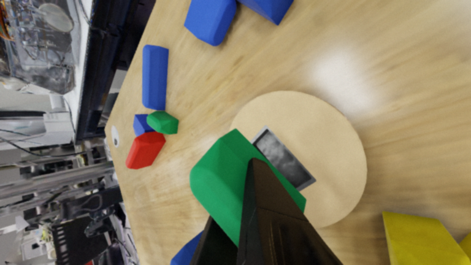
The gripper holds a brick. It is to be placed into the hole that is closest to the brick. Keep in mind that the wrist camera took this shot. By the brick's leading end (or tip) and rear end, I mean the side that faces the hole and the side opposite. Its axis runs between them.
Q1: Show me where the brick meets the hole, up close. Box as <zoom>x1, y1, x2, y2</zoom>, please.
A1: <zoom>200, 40, 400, 240</zoom>
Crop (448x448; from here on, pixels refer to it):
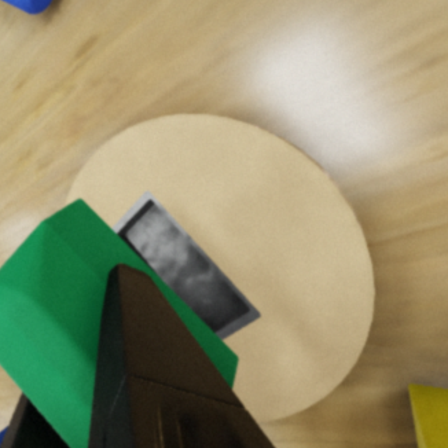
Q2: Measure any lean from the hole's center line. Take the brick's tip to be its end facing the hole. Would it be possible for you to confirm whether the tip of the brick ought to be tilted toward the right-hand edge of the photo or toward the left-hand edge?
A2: It ought to be tilted toward the right-hand edge.
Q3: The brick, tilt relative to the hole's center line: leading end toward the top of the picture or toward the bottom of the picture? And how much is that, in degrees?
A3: Up, 13 degrees
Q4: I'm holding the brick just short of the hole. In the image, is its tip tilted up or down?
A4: Up
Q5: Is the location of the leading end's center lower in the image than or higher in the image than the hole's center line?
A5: Higher
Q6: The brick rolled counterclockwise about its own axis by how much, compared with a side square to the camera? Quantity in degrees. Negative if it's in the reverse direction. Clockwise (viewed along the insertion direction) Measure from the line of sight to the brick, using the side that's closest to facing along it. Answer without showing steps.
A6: -11
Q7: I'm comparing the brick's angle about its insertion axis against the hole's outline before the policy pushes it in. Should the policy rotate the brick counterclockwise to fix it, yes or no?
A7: Yes.
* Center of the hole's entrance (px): (172, 270)
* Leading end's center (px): (124, 298)
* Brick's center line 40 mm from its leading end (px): (51, 398)
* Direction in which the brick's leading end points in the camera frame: [0.52, -0.35, 0.78]
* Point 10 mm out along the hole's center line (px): (164, 276)
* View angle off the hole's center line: 28 degrees
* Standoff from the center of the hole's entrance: 62.5 mm
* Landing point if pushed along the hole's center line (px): (192, 253)
